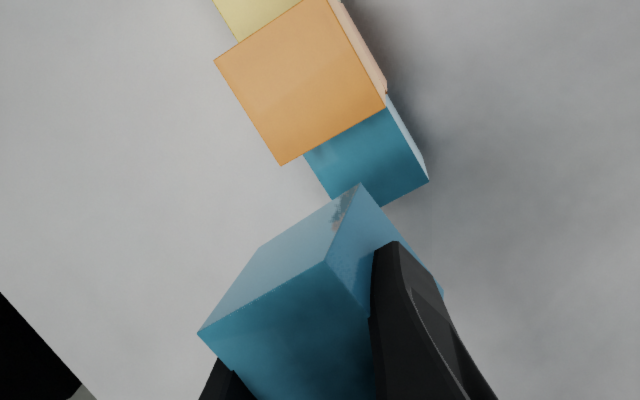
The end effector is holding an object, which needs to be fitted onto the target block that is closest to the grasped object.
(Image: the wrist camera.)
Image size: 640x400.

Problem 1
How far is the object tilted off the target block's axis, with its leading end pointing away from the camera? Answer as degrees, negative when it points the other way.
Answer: -5

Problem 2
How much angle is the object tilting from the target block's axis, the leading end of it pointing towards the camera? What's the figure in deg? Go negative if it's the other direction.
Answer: 5

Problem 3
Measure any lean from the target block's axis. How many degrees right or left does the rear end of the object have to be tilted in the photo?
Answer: 7° right.

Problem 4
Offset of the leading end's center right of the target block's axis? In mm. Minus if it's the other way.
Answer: -0.5

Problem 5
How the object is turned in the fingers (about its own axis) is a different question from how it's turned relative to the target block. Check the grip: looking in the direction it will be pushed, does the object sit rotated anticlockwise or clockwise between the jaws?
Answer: It sits rotated anticlockwise between the jaws.

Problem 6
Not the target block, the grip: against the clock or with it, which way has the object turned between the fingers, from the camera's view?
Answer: against

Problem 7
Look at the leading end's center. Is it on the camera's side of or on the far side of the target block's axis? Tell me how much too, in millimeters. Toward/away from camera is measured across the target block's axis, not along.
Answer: 12.5 mm to the far side

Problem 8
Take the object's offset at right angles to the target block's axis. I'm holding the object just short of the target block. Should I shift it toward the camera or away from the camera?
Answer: I should shift it toward the camera.

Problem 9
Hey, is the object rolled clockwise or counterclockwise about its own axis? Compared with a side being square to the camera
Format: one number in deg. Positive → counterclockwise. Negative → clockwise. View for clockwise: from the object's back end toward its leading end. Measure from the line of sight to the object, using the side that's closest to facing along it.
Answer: -35

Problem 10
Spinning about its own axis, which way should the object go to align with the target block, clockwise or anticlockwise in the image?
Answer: It should go clockwise.

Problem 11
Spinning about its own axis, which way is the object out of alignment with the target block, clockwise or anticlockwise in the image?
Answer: It's out anticlockwise.

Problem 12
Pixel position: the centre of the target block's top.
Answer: [363, 165]

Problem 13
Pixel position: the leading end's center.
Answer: [347, 268]

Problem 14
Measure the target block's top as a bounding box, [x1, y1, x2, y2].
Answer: [297, 97, 430, 225]

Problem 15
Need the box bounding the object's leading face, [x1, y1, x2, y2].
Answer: [258, 181, 444, 339]

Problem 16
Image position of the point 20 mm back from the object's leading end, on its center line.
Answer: [332, 310]

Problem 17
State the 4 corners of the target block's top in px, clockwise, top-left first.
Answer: [297, 148], [382, 97], [430, 182], [347, 225]

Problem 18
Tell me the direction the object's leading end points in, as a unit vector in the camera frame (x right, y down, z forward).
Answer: [0.25, -0.42, 0.87]

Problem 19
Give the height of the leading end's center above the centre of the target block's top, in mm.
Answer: 65.4

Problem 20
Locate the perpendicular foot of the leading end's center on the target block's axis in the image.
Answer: [355, 230]

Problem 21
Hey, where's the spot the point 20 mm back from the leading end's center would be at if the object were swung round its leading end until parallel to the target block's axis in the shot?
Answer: [342, 306]

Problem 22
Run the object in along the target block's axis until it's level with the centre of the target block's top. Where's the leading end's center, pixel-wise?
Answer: [358, 192]

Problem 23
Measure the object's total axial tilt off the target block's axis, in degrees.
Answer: 9
